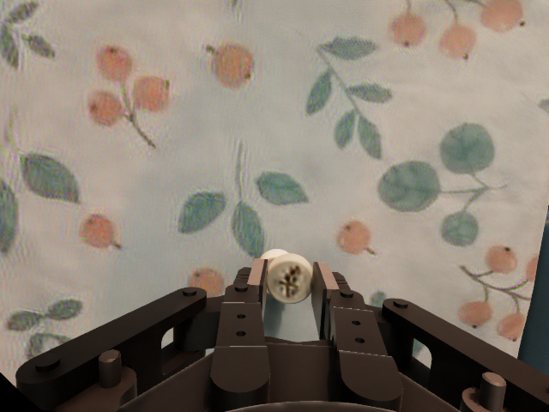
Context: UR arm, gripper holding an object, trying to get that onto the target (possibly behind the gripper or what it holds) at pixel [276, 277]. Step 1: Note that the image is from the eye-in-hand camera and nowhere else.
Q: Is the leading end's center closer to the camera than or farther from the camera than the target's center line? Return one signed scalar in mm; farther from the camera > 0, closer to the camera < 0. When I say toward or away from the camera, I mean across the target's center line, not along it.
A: -6.9

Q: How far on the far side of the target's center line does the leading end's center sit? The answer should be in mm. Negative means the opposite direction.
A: -6.9

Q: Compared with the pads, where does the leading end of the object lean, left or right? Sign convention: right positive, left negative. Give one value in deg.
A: 1
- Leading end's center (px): (289, 274)
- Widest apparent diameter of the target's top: 42 px
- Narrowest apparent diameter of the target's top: 40 px
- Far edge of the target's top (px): (274, 297)
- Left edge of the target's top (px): (255, 275)
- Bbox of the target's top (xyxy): [255, 256, 297, 296]
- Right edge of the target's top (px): (297, 278)
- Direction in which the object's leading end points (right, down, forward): [0.04, -0.17, 0.98]
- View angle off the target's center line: 19°
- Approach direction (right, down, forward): [0.05, -0.12, 0.99]
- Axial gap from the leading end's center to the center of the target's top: 14.3 mm
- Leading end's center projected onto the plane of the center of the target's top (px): (290, 266)
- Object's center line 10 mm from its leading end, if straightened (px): (289, 281)
